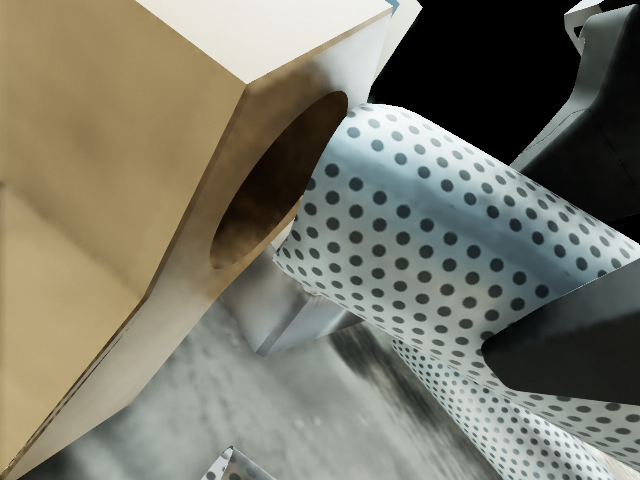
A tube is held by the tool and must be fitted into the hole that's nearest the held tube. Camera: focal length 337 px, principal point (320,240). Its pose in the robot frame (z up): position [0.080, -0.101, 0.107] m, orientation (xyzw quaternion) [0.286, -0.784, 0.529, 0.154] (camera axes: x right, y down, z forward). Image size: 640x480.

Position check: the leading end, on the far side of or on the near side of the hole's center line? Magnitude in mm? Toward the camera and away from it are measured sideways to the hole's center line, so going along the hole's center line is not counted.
Far side, 1.4 mm

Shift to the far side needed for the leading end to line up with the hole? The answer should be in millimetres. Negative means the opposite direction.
-1.4

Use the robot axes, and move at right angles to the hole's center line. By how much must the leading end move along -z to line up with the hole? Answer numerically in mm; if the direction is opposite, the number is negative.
+5.8

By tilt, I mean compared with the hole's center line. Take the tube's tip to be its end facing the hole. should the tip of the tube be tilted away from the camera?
yes

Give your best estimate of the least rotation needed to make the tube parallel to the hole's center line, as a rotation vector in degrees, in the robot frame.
[0, -5, -9]

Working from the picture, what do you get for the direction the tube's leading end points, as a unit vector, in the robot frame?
[0.98, 0.16, -0.09]

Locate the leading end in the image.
(315,178)

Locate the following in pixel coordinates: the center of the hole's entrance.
(284,186)

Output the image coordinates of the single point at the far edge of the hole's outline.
(301,196)

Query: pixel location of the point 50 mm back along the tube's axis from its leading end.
(479,272)

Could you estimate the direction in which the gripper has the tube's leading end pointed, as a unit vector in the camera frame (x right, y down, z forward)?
[-0.87, -0.49, -0.05]

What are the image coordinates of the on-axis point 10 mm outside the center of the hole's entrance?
(315,210)

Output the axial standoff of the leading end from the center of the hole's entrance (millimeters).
4.9 mm

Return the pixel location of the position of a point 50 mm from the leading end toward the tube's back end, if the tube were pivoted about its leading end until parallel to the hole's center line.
(474,299)

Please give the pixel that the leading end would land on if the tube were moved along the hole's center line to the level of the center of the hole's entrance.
(300,167)
